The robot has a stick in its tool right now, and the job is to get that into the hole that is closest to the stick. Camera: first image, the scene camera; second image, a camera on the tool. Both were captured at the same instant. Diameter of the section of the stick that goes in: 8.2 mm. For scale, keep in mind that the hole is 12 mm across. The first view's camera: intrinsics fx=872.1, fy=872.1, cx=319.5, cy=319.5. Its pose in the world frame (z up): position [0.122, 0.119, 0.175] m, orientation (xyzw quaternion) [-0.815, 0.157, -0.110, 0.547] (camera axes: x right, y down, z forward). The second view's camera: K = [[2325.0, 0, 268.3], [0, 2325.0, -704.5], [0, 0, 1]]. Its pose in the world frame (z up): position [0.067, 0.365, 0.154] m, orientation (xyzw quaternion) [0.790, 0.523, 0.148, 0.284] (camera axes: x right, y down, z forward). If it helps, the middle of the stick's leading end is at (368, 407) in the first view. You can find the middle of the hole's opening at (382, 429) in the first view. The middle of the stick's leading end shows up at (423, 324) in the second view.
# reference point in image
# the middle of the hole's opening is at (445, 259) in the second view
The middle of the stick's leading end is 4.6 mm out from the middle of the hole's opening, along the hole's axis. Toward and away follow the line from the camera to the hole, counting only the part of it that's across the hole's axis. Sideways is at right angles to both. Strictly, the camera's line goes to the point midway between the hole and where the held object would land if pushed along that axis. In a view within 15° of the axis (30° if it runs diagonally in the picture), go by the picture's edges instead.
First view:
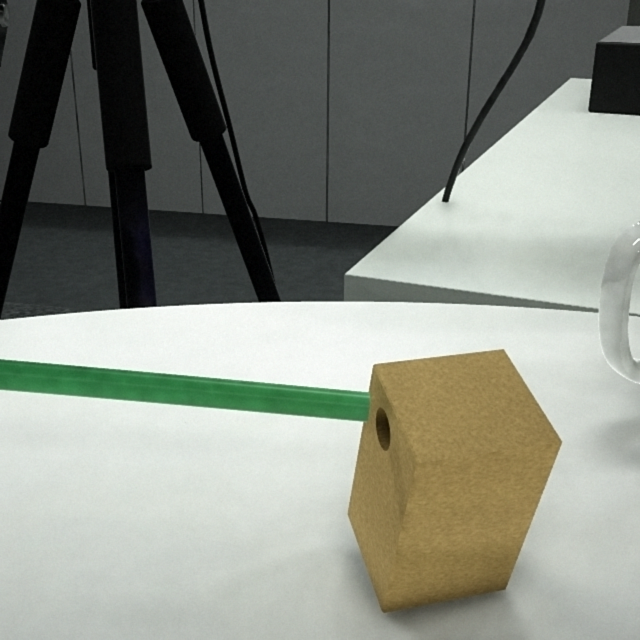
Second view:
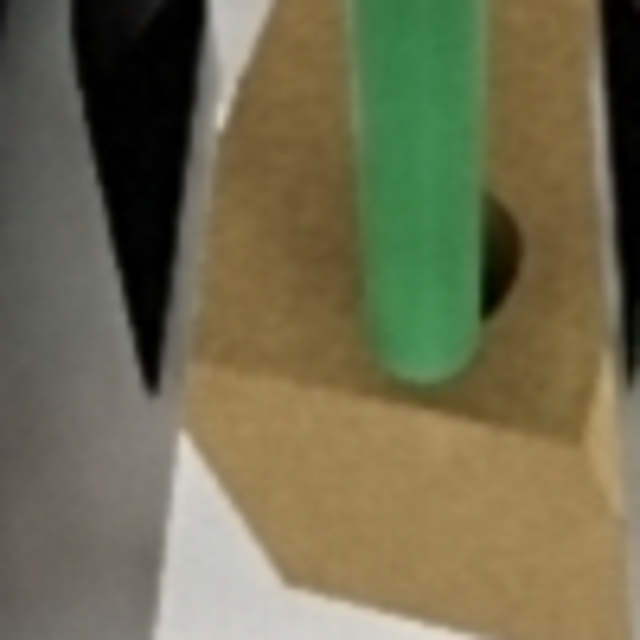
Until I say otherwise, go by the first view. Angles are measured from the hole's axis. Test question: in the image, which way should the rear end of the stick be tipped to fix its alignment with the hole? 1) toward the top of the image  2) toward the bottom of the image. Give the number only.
2
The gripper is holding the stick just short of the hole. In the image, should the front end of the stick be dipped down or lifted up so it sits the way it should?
up
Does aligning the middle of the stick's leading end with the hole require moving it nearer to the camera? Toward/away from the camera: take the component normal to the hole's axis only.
No
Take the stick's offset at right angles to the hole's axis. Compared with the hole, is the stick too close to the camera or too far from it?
Too close
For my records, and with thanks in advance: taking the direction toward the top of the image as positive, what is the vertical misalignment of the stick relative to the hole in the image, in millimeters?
+6.4 mm
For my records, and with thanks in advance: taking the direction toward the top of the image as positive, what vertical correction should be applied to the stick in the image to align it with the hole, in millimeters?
-6.4 mm
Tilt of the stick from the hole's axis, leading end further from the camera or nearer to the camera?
Nearer
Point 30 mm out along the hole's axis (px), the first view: (275, 443)
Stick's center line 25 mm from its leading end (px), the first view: (274, 399)
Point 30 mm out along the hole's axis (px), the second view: (327, 19)
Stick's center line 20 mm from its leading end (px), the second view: (421, 188)
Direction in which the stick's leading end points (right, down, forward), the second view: [0.05, 0.74, 0.67]
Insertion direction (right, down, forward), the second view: [0.31, 0.77, 0.56]
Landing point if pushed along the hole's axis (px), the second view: (440, 357)
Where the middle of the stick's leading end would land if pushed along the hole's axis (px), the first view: (384, 405)
